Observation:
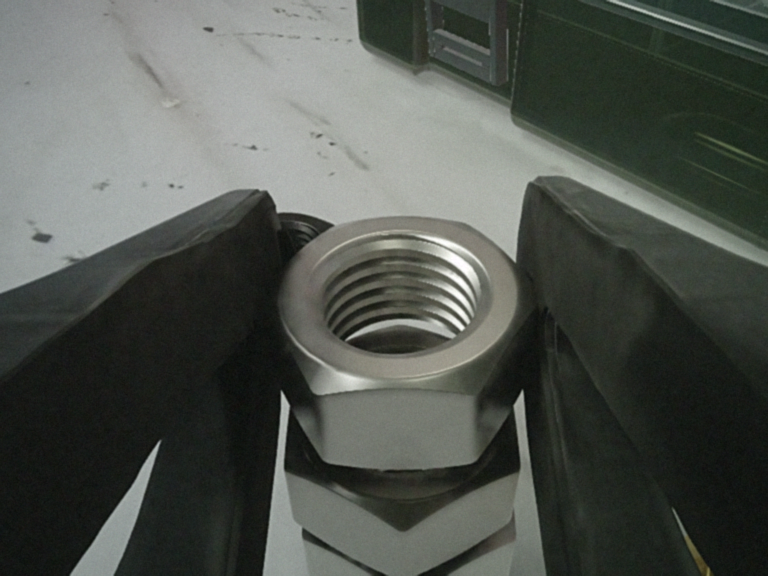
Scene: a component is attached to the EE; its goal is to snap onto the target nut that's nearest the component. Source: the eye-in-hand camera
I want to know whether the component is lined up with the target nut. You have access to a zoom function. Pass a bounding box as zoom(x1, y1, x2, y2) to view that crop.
zoom(220, 166, 630, 576)
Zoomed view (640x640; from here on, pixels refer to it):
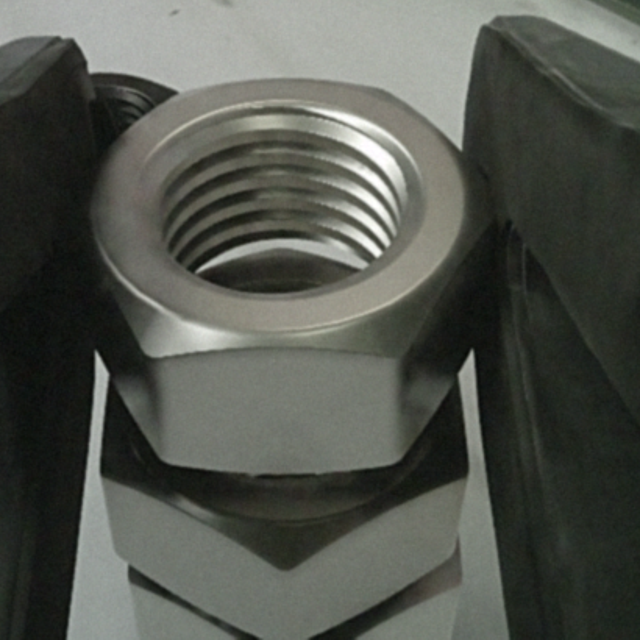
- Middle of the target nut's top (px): (280, 372)
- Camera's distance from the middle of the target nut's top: 7.9 cm
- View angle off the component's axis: 41 degrees
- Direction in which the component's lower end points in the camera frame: [0.04, 0.74, 0.67]
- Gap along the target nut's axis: 2.7 mm
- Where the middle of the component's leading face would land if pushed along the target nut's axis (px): (283, 353)

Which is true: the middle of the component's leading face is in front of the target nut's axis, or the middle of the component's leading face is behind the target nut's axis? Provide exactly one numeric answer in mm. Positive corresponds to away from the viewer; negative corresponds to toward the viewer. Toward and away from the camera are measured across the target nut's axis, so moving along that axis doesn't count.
1.6

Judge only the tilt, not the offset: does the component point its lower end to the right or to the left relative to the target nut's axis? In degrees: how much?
Right, 1 degree
